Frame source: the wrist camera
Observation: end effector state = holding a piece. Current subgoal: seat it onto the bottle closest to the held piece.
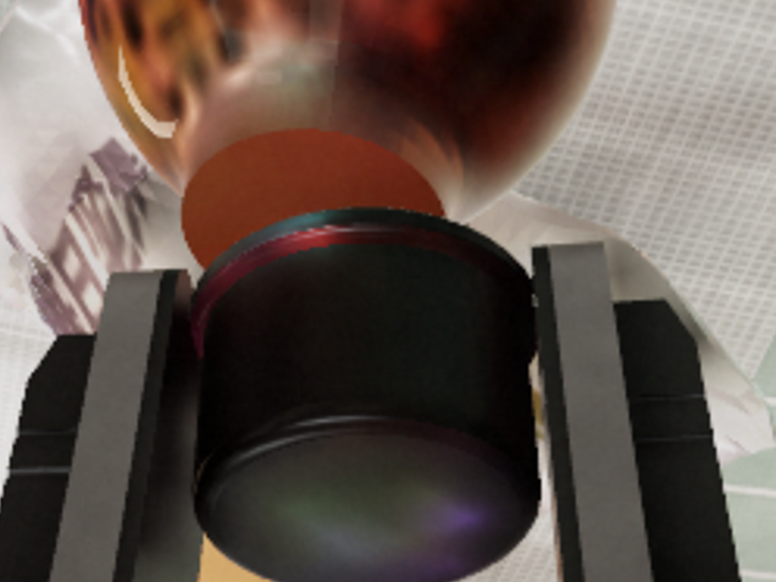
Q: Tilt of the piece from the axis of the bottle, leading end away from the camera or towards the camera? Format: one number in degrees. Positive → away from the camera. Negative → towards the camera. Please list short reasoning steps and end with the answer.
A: Leading end at (364, 318)
20 mm back along its center line: (367, 508)
If it were straight, that would be at (348, 497)
The difference has a component of 10.6 px away from the camera
At about 6.99 px/mm, that's 10.6 / 6.99 = 1.5 mm
Its rear end leans asin(1.5 / 20) = 4° that way, so its leading end points towards the camera
Final answer: -4
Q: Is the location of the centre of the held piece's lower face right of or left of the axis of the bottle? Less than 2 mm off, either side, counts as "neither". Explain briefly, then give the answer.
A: Leading end at (364, 318), bottle at (313, 228)
Gap along the axis ≈ 7.6 mm
Pushed straight on, it lands at (370, 260)
Its miss has a component of 59.6 px right
Scale that way ≈ 10.16 px/mm
Offset = 59.6 / 10.16 = 5.9 mm
Final answer: Right
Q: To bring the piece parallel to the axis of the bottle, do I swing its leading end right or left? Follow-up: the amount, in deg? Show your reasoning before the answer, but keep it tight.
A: Leading end at (364, 318)
20 mm back along its center line: (367, 508)
If it were straight, that would be at (348, 497)
The difference has a component of 20.0 px right
At about 11.6 px/mm, that's 20.0 / 11.6 = 1.7 mm
Its rear end leans asin(1.7 / 20) = 5° that way, so its leading end points left
Final answer: Right, 5 deg
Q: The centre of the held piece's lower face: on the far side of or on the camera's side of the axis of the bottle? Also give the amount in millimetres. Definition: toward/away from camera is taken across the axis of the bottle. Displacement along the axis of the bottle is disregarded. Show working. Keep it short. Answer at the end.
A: Leading end at (364, 318), bottle at (313, 228)
Gap along the axis ≈ 7.6 mm
Pushed straight on, it lands at (370, 260)
Its miss has a component of 25.4 px away from the camera
Scale that way ≈ 7.07 px/mm
Offset = 25.4 / 7.07 = 3.6 mm
Final answer: Far side, 3.6 mm
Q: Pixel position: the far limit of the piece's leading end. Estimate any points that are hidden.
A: (350, 418)
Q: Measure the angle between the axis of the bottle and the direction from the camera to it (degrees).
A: 46 deg
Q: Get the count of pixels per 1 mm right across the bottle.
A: 10.2
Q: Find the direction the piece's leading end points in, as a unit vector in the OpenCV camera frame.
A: [-0.01, -0.67, 0.74]
